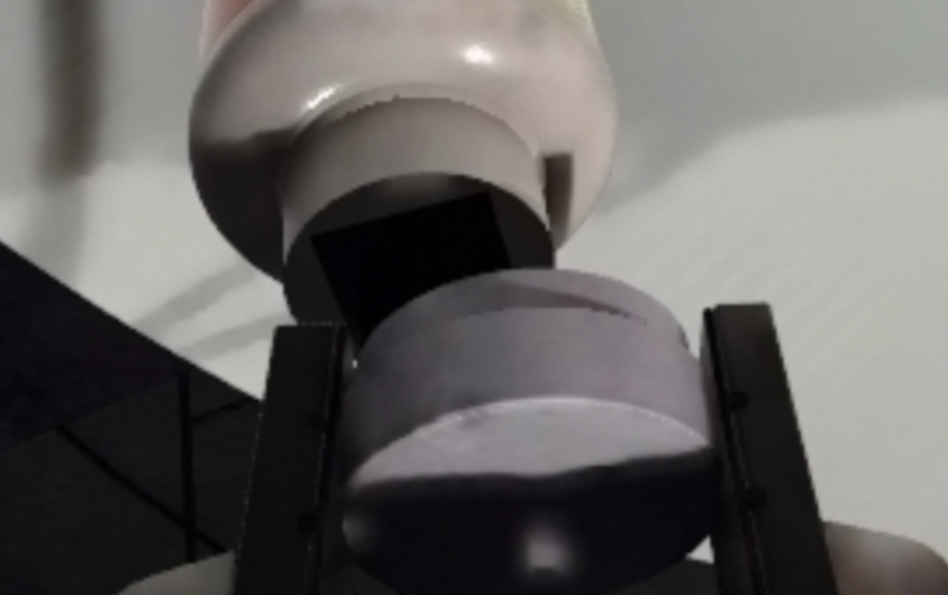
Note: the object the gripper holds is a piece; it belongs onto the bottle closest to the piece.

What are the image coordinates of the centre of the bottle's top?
[421, 276]
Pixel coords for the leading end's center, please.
[524, 376]
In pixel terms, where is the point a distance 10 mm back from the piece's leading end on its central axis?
[530, 458]
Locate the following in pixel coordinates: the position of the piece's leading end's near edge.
[513, 269]
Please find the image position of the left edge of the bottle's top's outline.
[282, 296]
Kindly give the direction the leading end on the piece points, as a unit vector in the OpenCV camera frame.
[-0.10, -0.66, 0.75]
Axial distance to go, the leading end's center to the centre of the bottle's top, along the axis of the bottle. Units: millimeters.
17 mm
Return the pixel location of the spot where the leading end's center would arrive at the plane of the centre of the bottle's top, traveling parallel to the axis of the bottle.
[506, 264]
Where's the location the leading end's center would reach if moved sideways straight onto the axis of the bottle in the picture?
[431, 390]
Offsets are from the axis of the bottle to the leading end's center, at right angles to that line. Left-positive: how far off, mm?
-10 mm
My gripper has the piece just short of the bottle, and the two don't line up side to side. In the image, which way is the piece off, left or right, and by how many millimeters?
Right, 10 mm
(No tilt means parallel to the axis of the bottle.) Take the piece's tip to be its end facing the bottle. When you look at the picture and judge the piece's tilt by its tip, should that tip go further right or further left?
The tip should go further left.
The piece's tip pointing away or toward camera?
toward
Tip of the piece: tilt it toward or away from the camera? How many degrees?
Away, 6.2°
